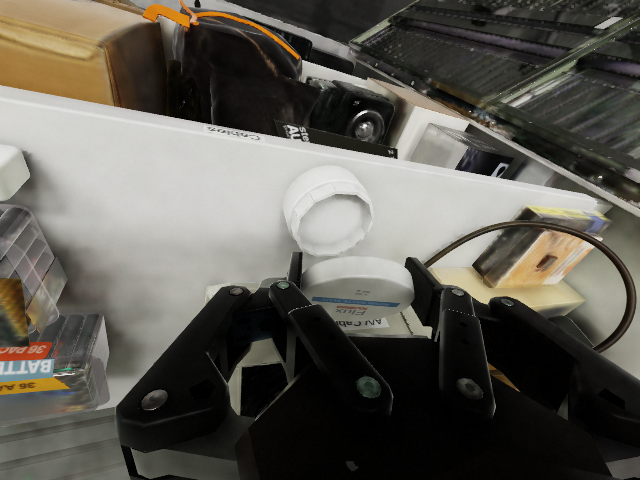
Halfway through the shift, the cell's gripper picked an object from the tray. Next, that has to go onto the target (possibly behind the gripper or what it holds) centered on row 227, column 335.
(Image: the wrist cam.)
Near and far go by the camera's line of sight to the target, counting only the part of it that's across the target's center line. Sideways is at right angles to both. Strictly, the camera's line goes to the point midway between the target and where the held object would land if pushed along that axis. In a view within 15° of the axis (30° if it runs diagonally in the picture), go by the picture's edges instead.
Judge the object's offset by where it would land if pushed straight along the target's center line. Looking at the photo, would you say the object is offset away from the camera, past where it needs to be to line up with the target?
Yes
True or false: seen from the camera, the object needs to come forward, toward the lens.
True
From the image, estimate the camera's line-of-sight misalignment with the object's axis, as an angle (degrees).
65
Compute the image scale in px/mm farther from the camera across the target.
1.0
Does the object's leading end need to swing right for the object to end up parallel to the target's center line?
No
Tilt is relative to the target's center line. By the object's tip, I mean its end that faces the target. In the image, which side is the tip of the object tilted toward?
Right
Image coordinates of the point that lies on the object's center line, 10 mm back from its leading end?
(355, 299)
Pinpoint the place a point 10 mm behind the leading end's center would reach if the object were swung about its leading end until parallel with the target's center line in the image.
(360, 296)
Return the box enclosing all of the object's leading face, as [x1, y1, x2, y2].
[298, 254, 411, 303]
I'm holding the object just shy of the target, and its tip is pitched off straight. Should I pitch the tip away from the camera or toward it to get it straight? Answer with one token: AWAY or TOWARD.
AWAY
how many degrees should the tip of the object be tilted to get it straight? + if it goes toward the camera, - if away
-5°
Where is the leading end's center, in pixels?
(354, 282)
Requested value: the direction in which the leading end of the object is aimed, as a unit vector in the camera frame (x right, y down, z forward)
[0.01, -0.82, 0.57]
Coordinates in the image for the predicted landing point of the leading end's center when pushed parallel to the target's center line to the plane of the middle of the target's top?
(331, 234)
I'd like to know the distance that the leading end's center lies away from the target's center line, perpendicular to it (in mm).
6.8
